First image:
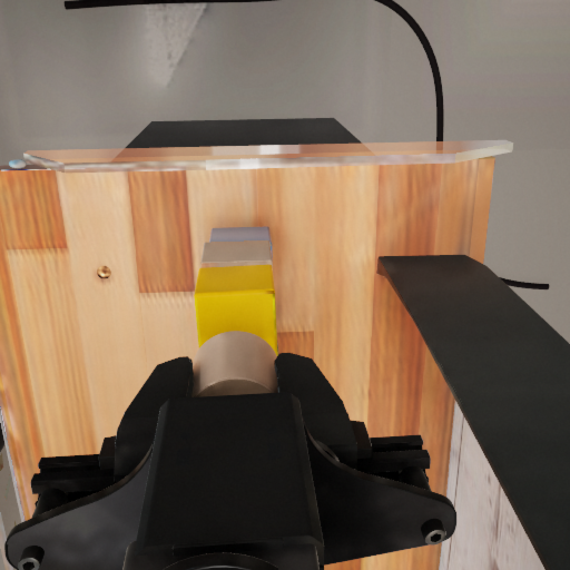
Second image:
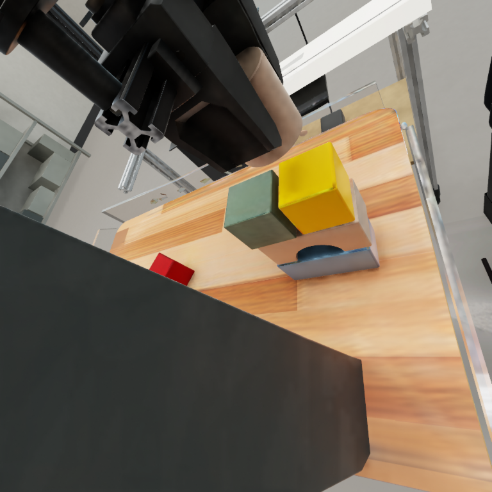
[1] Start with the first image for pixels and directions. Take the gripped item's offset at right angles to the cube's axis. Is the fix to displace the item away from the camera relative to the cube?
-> No
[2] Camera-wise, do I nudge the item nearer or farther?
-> nearer
